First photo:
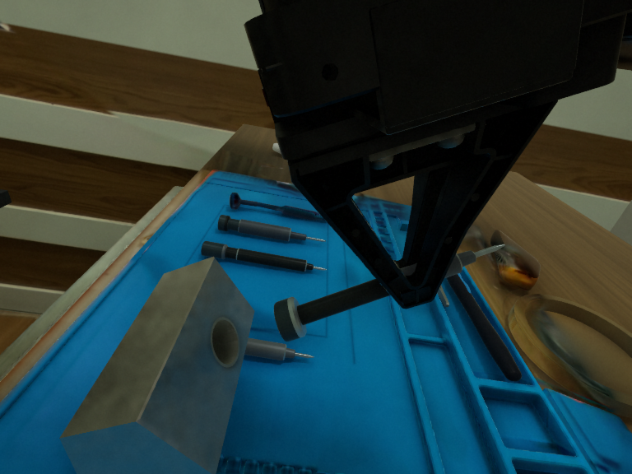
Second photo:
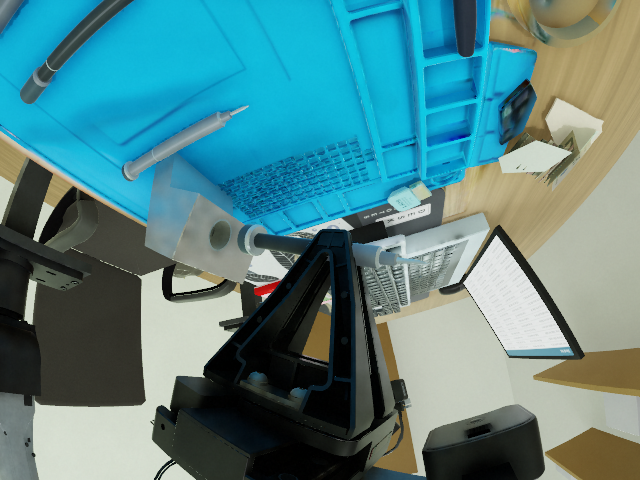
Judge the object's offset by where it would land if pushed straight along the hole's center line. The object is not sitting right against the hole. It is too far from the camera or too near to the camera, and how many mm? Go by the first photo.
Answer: Too far from the camera, by 4.7 mm.
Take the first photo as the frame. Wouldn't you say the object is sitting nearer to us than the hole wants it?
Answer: No
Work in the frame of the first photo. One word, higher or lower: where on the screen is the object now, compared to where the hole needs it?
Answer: higher
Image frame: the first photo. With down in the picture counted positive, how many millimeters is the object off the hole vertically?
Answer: -1.7 mm
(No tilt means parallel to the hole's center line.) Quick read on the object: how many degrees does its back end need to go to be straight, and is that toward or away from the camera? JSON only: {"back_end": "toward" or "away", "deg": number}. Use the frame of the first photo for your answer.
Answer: {"back_end": "toward", "deg": 10}
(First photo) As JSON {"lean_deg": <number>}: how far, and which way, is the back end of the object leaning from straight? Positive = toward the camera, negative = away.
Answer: {"lean_deg": -10}
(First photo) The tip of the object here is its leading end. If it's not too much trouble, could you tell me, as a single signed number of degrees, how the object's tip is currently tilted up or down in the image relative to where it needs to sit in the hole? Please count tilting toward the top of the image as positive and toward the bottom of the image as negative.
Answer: -4°
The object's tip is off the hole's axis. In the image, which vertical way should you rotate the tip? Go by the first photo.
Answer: Up
